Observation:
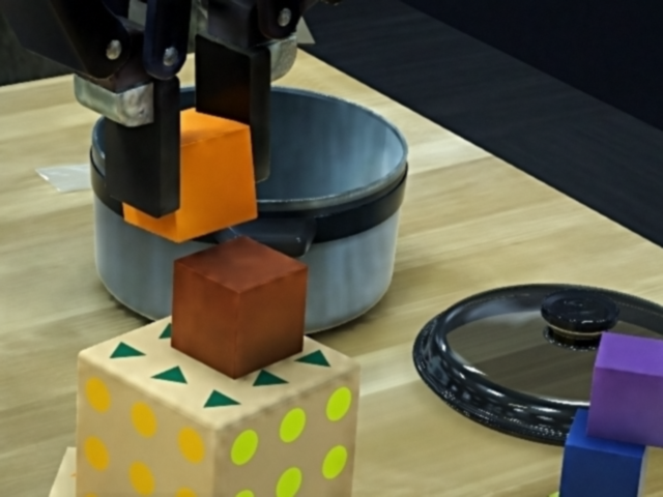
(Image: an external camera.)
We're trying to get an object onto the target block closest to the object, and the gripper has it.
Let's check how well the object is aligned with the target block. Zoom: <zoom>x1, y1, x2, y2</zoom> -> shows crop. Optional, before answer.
<zoom>0, 0, 410, 410</zoom>
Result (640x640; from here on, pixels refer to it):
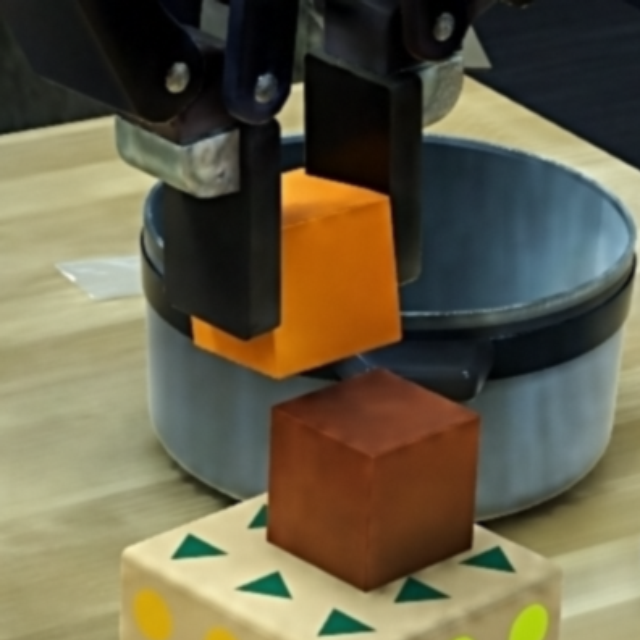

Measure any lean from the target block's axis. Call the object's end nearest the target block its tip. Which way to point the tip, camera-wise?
Away from the camera.

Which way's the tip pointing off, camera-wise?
Toward the camera.

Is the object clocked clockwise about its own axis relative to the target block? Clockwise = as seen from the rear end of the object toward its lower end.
Yes

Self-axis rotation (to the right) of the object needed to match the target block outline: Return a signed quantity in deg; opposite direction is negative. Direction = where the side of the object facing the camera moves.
+8

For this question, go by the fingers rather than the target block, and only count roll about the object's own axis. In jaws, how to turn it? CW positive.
-7°

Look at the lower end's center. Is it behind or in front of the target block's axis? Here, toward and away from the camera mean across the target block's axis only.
Behind

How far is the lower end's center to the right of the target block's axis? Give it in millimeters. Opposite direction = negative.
-13.5

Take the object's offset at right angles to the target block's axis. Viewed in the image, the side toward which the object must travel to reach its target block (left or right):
Right

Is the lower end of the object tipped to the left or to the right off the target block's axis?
Right

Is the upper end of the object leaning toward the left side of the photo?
Yes
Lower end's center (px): [297, 343]
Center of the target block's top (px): [376, 409]
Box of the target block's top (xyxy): [268, 365, 483, 455]
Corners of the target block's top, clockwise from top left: [268, 405], [379, 365], [483, 413], [372, 455]
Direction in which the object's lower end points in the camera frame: [0.07, 0.94, 0.34]
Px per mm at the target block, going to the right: 6.0
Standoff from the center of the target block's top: 8.3 mm
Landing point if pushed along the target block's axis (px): [296, 388]
